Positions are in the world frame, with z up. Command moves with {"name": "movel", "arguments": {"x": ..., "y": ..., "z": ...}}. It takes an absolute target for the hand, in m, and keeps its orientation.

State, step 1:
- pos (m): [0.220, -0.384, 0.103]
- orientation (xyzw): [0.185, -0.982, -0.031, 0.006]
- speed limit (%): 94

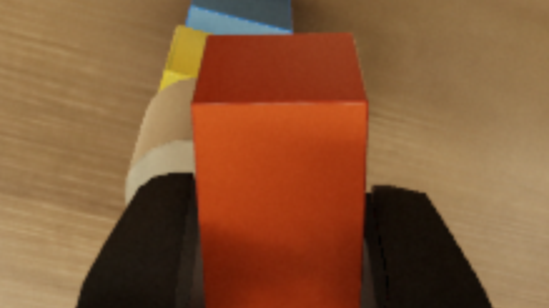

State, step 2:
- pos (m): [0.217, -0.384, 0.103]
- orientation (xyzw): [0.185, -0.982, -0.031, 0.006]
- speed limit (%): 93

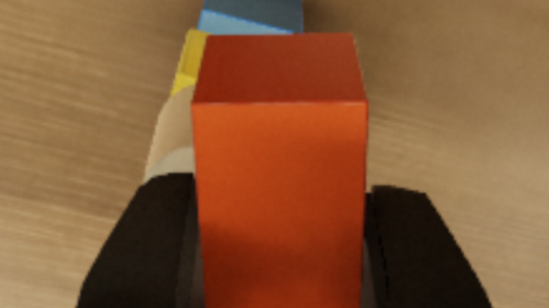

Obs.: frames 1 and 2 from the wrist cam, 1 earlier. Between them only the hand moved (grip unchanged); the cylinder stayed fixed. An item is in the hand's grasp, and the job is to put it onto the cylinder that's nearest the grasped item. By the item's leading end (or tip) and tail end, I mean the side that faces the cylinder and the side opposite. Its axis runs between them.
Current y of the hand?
-0.384 m

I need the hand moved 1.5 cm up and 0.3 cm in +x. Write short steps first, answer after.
Now at [0.217, -0.384, 0.103]
Move by [0.003, 0.000, 0.015]
x: 0.217 + 0.003 = 0.220
y: -0.384 + 0.000 = -0.384
z: 0.103 + 0.015 = 0.118
=> {"name": "movel", "arguments": {"x": 0.220, "y": -0.384, "z": 0.118}}

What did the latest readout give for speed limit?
93%
